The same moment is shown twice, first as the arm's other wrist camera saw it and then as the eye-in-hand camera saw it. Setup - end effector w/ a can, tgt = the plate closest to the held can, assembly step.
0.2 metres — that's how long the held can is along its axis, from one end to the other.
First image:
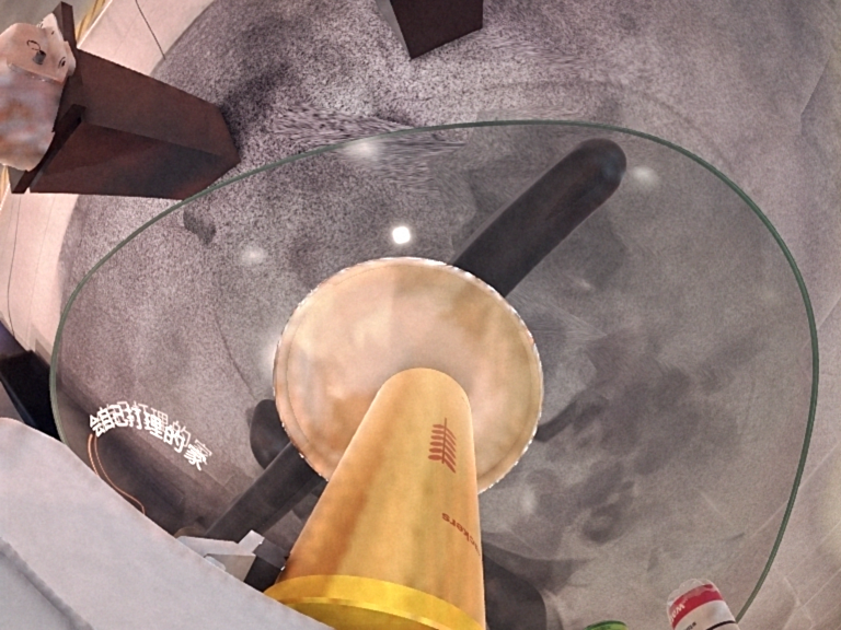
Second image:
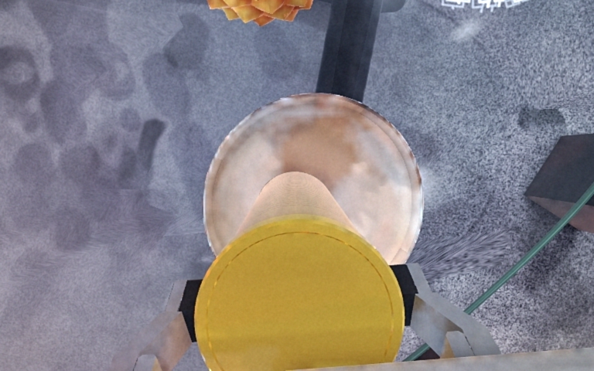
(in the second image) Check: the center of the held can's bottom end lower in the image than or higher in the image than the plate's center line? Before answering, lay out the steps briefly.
Leading end at (294, 209), plate at (313, 206)
Gap along the axis ≈ 6.3 mm
Pushed straight in, it lands at (294, 208)
Its miss has a component of 2.6 px toward the bottom of the picture
Scale that way ≈ 1.11 px/mm
Offset = 2.6 / 1.11 = 2.3 mm
Final answer: Lower

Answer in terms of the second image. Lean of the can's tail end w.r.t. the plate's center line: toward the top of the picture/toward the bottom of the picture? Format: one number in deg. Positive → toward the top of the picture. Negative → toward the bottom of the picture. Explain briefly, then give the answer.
Leading end at (294, 209)
50 mm back along its center line: (295, 222)
If it were straight, that would be at (296, 219)
The difference has a component of 3.2 px toward the bottom of the picture
At about 1.33 px/mm, that's 3.2 / 1.33 = 2.4 mm
Its tail end leans asin(2.4 / 50) = 3° that way, so its leading end points toward the top of the picture
Final answer: -3

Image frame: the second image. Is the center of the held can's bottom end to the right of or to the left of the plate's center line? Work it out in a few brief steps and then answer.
Leading end at (294, 209), plate at (313, 206)
Gap along the axis ≈ 6.3 mm
Pushed straight in, it lands at (294, 208)
Its miss has a component of 18.7 px to the left
Scale that way ≈ 1.12 px/mm
Offset = 18.7 / 1.12 = 16.7 mm
Final answer: Left

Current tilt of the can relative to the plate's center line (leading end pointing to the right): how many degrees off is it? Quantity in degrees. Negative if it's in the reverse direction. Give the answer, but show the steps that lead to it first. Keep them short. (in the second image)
Leading end at (294, 209)
50 mm back along its center line: (295, 222)
If it were straight, that would be at (296, 219)
The difference has a component of 0.9 px to the left
At about 1.35 px/mm, that's 0.9 / 1.35 = 0.7 mm
Its tail end leans asin(0.7 / 50) = 1° that way, so its leading end points to the right
Final answer: +1
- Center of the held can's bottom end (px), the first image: (422, 413)
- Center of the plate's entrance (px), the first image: (401, 399)
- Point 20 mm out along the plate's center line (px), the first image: (396, 411)
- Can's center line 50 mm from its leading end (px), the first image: (415, 445)
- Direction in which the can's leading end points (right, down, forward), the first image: [0.08, -0.15, 0.98]
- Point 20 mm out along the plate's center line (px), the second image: (315, 209)
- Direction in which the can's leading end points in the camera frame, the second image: [-0.01, -0.12, 0.99]
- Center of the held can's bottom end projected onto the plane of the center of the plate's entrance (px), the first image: (423, 409)

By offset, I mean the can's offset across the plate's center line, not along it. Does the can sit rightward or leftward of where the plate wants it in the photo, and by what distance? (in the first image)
Rightward, 16.9 mm

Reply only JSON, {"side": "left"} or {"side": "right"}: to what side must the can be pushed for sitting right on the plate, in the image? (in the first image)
{"side": "left"}
